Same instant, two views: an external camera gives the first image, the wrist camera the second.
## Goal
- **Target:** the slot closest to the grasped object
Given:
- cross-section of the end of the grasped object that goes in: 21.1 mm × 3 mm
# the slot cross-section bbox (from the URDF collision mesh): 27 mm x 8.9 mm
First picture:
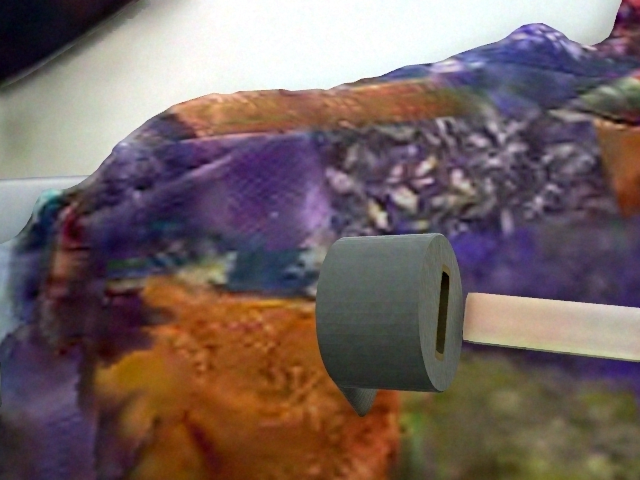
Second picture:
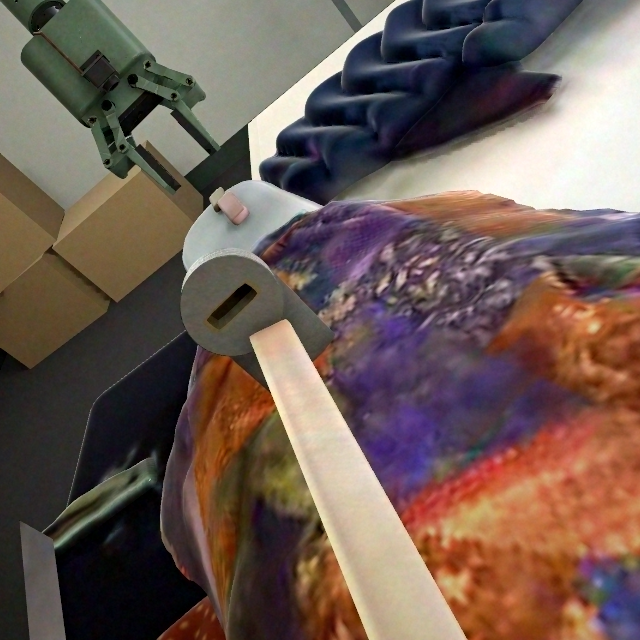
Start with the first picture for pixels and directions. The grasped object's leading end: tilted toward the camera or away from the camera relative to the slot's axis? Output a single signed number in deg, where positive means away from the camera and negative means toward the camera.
-8.9
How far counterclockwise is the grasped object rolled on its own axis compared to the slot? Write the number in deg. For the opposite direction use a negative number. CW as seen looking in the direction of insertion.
-19.8
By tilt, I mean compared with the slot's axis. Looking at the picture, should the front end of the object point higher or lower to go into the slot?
lower
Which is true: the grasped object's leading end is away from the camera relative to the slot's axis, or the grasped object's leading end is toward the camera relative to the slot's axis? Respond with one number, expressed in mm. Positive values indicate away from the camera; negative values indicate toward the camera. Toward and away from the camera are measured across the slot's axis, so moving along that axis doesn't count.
21
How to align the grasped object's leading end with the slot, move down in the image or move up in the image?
Up
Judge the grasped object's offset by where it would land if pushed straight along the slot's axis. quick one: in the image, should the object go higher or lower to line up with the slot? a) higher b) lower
a
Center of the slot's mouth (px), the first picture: (442, 312)
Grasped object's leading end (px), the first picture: (463, 316)
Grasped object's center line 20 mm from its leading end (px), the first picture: (523, 322)
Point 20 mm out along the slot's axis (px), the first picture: (506, 312)
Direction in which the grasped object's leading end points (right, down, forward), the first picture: [-0.95, -0.07, 0.30]
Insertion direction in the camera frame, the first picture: [-0.90, 0.04, 0.44]
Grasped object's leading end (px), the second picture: (268, 328)
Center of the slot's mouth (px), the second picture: (232, 306)
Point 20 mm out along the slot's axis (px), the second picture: (233, 314)
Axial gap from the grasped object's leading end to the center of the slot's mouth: 1 mm
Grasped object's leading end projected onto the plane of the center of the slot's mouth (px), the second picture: (268, 328)
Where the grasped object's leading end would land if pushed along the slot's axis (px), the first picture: (460, 316)
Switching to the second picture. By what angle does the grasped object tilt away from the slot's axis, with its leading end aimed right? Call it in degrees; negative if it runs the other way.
-5.0
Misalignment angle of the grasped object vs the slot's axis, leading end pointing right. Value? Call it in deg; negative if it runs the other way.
-5.0
